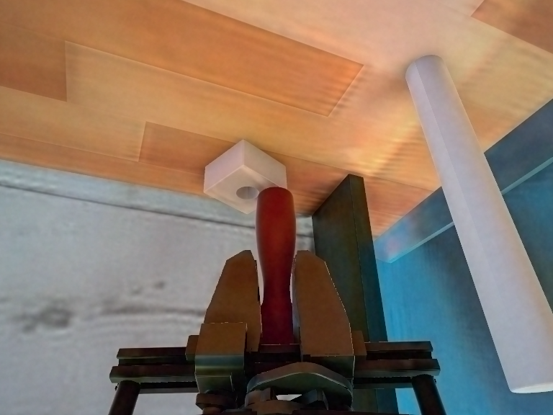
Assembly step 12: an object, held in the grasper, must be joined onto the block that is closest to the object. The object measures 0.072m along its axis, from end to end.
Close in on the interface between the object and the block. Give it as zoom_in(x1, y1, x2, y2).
zoom_in(140, 110, 400, 370)
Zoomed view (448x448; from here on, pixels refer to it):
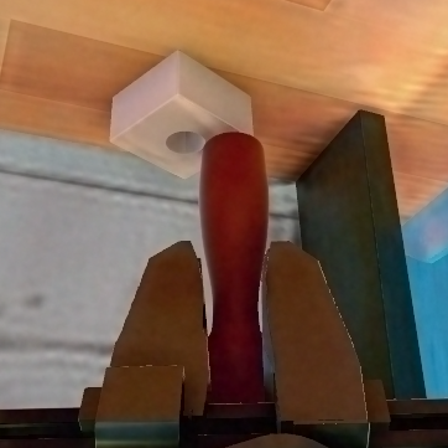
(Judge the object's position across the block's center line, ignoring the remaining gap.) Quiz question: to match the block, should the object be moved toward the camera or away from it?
Away from it
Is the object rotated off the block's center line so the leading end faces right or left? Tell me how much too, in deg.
Right, 1.8°
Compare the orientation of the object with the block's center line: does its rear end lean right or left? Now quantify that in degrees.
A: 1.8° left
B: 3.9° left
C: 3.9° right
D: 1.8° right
A
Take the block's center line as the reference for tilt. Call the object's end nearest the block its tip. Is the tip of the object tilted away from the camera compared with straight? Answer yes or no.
yes
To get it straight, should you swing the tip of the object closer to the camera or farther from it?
closer
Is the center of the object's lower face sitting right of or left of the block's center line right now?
Right
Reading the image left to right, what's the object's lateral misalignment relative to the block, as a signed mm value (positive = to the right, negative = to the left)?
+14.3 mm
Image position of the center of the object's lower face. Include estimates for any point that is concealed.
(233, 151)
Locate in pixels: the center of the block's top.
(182, 141)
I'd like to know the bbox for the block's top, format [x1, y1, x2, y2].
[107, 94, 255, 180]
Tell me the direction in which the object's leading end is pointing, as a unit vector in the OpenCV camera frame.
[-0.01, -0.79, 0.62]
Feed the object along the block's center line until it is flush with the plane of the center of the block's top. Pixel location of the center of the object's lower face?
(232, 131)
